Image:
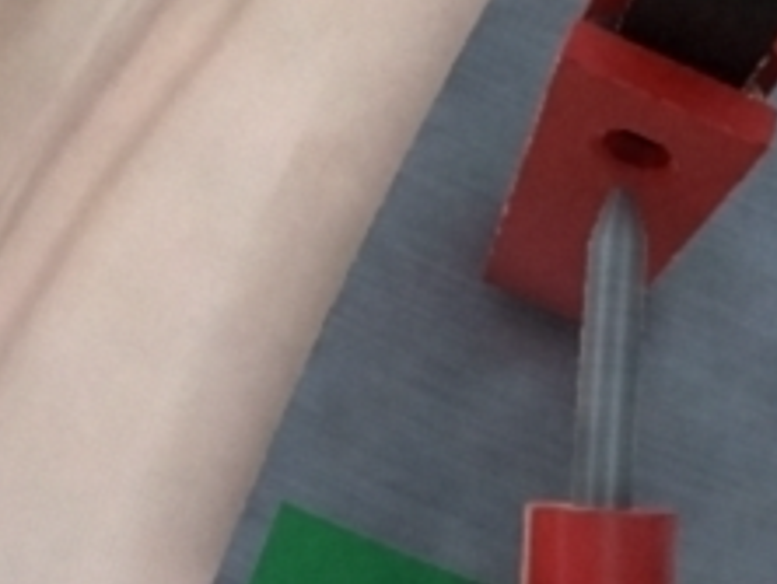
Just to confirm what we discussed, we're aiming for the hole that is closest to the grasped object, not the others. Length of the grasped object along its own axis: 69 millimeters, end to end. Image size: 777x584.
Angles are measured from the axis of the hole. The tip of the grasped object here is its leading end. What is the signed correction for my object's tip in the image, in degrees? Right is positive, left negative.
16°

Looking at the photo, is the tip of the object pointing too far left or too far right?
It's pointing too far left.

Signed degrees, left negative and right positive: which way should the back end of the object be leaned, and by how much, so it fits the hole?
-16°

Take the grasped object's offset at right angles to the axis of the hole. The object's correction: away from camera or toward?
Toward the camera.

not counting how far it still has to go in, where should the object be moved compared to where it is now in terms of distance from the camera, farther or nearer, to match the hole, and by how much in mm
nearer, 2.1 mm

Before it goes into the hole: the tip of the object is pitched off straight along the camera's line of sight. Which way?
Toward the lens
